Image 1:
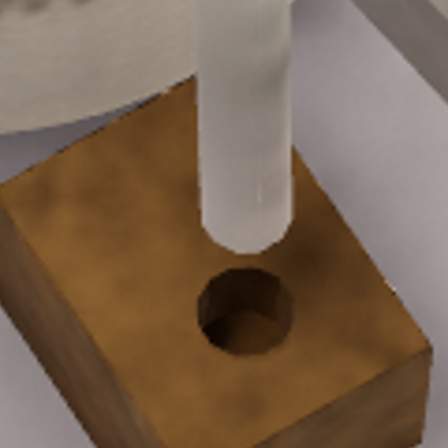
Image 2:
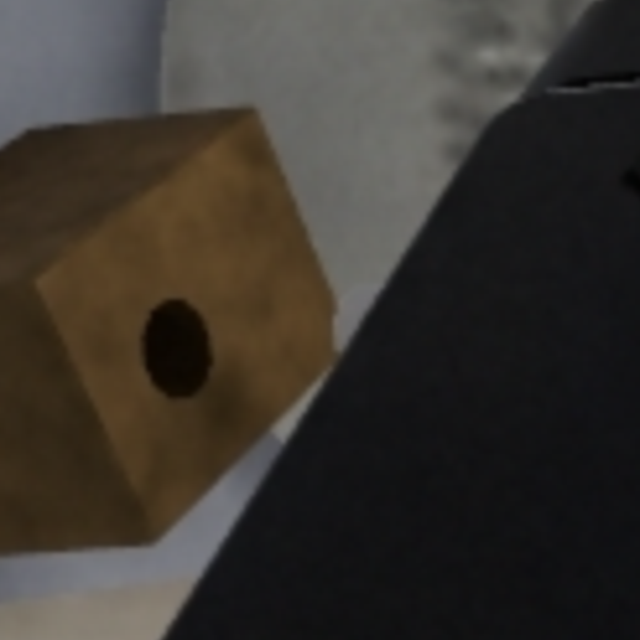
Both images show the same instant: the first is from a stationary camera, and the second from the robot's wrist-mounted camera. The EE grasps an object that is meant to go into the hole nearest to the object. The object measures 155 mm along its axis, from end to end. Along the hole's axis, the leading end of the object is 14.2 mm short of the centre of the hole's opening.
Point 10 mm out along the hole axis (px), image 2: [286, 340]
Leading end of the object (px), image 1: [246, 218]
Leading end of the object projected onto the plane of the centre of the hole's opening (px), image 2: [199, 347]
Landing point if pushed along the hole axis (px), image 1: [242, 283]
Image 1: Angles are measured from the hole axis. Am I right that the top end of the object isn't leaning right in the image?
Yes
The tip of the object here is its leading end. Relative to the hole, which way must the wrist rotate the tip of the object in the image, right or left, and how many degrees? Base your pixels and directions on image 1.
Left, 2 degrees
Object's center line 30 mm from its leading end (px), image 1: [242, 60]
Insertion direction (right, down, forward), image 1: [0.08, 0.39, 0.92]
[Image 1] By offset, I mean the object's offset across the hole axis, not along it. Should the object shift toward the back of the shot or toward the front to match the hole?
Toward the front
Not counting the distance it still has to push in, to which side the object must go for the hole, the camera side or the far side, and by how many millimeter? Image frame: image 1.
To the camera side, 2.7 mm.
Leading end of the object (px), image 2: [352, 334]
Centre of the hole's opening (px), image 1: [245, 311]
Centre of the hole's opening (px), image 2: [177, 349]
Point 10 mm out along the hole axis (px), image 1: [248, 266]
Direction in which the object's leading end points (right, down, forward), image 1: [0.11, 0.43, 0.90]
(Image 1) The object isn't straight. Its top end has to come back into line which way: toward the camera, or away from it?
toward
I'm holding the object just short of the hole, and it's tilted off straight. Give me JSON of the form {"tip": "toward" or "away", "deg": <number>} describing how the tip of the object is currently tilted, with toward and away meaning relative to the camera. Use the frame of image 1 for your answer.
{"tip": "toward", "deg": 2}
